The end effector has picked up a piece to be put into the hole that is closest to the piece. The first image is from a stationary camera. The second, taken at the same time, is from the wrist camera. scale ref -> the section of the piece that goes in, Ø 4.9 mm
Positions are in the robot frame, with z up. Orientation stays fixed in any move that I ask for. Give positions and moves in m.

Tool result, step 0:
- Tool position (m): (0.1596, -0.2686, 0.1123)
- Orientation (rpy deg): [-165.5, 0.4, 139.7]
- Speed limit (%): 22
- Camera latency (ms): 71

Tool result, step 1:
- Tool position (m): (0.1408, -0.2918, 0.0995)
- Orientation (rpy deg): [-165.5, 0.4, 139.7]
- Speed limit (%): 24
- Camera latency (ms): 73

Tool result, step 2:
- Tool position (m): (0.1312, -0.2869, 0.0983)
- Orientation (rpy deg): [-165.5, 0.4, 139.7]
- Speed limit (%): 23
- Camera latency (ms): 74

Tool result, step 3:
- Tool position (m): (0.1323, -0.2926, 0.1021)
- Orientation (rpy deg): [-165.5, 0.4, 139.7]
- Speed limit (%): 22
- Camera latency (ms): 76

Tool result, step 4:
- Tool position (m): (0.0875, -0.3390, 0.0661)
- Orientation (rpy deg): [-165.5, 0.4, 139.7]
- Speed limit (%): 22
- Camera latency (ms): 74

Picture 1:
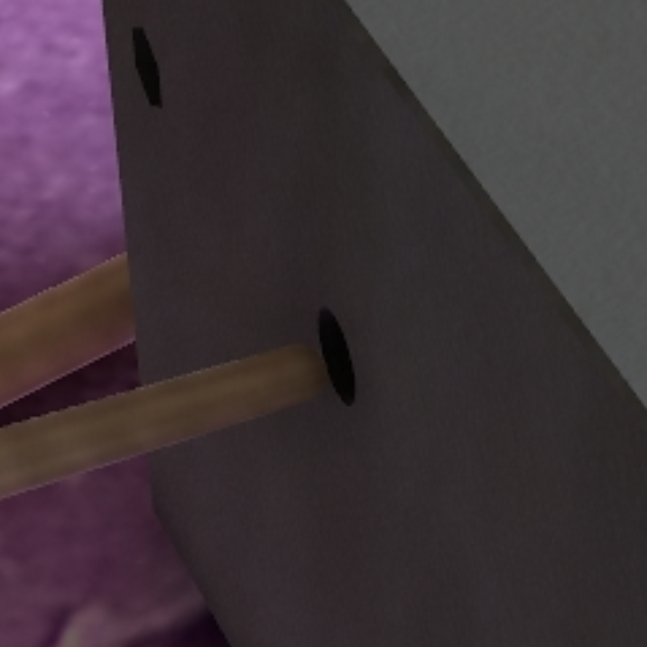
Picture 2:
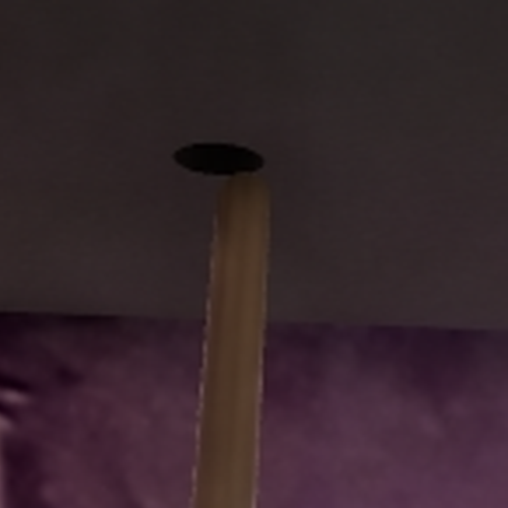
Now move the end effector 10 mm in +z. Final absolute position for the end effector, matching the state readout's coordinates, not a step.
(0.0875, -0.3390, 0.0761)
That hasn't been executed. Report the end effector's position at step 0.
(0.1596, -0.2686, 0.1123)
